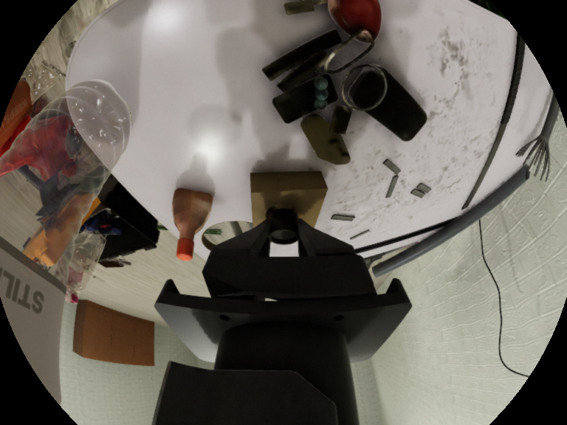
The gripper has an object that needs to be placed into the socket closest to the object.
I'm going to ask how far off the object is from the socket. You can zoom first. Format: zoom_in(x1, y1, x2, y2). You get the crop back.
zoom_in(220, 160, 320, 260)
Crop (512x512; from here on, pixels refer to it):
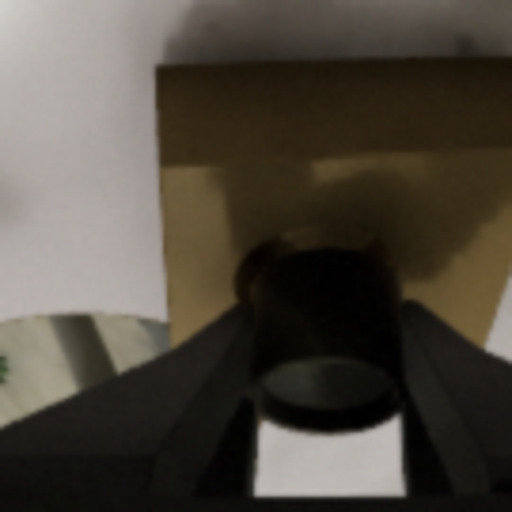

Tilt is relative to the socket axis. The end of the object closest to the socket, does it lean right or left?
It leans right.

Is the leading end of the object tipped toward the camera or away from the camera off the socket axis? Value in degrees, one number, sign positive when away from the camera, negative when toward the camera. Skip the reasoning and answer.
0

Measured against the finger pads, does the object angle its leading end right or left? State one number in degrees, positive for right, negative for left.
0
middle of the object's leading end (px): (327, 292)
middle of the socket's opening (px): (315, 278)
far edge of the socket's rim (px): (323, 324)
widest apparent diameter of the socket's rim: 165 px
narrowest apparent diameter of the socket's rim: 98 px
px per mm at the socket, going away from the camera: 3.8
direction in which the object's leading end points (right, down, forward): [0.00, -0.81, 0.59]
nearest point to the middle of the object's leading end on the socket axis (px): (317, 291)
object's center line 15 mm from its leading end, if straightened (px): (341, 373)
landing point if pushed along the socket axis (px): (325, 279)
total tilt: 8 degrees
